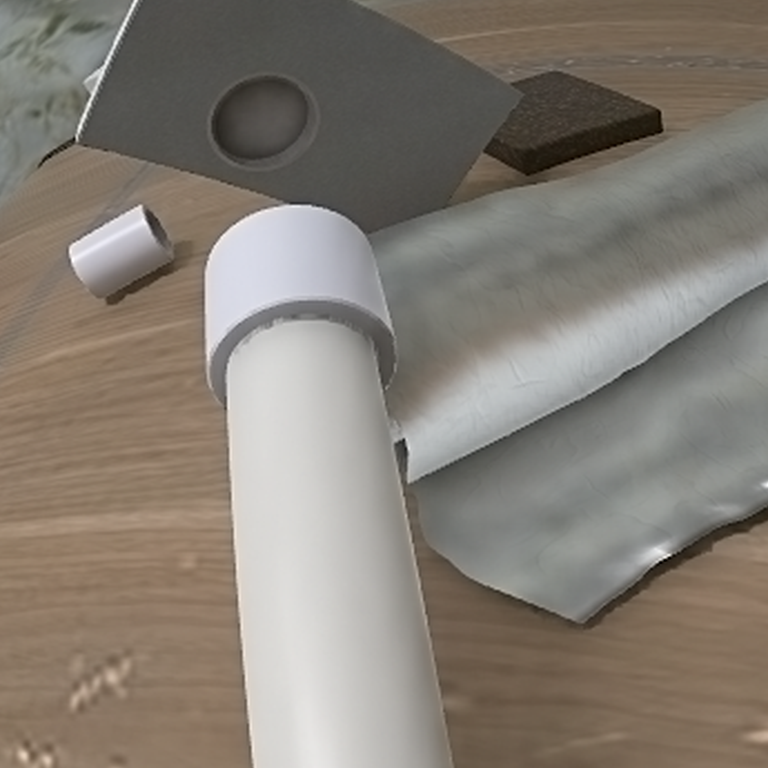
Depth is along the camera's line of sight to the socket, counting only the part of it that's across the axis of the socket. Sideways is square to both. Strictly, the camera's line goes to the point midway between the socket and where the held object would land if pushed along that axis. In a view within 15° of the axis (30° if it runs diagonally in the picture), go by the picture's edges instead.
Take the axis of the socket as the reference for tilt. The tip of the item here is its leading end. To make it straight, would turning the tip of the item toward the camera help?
No

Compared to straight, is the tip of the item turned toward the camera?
Yes

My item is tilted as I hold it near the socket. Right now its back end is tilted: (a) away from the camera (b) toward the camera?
a

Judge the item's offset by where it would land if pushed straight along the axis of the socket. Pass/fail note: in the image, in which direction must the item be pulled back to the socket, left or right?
Right

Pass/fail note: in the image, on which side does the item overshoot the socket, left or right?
Left

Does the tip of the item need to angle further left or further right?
Further left
